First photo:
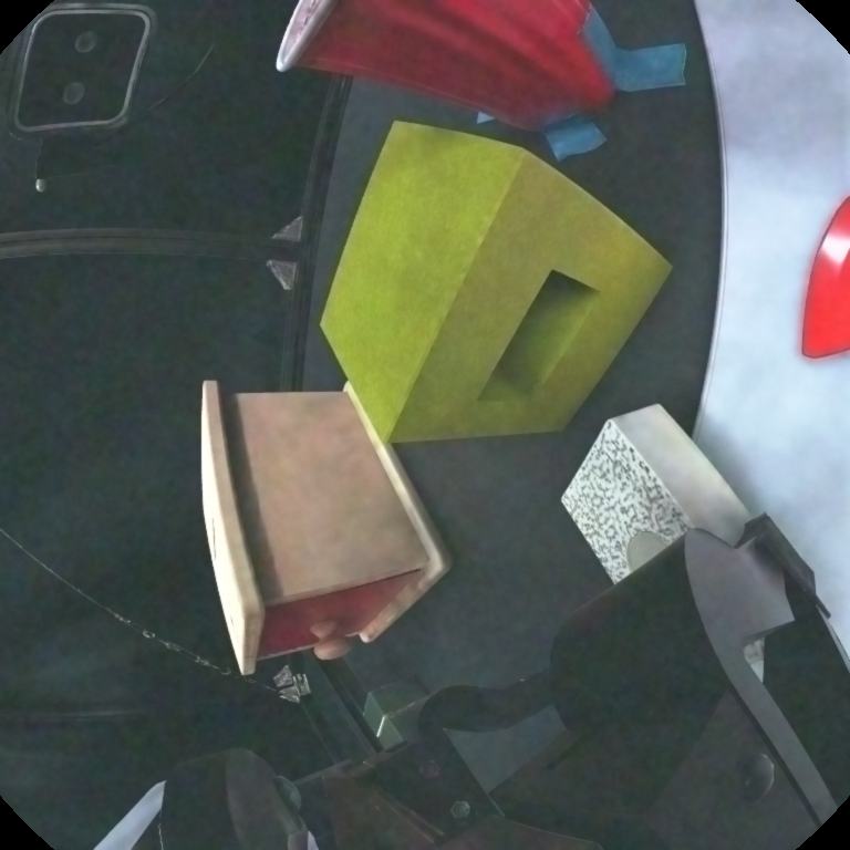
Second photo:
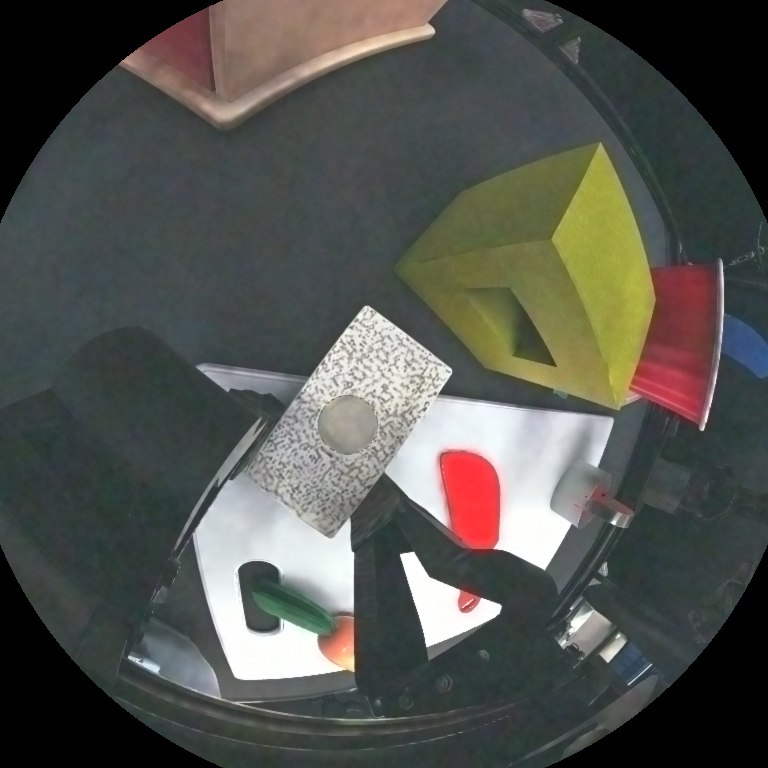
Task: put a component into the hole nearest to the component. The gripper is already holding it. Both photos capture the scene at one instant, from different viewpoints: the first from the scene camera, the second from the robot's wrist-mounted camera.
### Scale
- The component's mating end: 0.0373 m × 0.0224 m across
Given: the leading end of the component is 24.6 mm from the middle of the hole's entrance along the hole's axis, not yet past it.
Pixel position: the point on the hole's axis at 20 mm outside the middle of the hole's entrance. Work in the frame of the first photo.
(593, 394)

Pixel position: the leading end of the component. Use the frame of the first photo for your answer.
(607, 453)

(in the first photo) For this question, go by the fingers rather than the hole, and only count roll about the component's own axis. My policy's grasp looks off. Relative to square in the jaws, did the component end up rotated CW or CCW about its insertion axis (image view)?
CCW

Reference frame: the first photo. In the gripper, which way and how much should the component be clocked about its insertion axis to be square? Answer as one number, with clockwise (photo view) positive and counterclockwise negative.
10°

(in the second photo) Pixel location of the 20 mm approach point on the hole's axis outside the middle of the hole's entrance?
(481, 374)

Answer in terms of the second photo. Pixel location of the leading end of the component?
(402, 342)

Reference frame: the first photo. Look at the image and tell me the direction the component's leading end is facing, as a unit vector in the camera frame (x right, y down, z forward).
[-0.38, -0.69, 0.62]

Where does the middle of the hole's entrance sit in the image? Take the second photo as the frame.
(511, 328)

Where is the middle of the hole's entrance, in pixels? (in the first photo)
(541, 344)

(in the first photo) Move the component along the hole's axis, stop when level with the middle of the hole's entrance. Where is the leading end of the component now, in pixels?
(558, 398)

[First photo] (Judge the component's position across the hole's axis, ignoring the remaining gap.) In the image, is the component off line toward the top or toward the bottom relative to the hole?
Toward the bottom

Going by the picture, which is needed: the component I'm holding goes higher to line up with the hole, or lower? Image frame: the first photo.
higher

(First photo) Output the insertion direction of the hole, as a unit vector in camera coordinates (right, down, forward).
[-0.45, -0.68, 0.58]

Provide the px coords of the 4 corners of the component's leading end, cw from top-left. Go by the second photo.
(366, 303), (454, 370), (431, 373), (358, 319)

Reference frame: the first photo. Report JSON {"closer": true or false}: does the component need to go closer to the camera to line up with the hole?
{"closer": true}

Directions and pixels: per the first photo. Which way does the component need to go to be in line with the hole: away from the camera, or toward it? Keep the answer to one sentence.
It needs to go toward the camera.

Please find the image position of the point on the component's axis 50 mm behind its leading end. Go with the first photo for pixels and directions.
(708, 591)

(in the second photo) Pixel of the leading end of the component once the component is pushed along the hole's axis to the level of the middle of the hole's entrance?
(440, 292)

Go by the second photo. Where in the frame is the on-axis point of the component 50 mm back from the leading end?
(322, 457)

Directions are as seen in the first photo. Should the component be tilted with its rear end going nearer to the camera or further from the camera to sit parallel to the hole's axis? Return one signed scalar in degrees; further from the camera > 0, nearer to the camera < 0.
4

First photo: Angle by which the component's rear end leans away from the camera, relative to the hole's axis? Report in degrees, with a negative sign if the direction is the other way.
-4

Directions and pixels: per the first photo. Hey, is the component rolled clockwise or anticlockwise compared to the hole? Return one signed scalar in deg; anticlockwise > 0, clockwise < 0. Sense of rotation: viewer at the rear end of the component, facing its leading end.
19

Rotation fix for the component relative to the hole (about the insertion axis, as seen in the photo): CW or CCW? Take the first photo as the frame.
CW
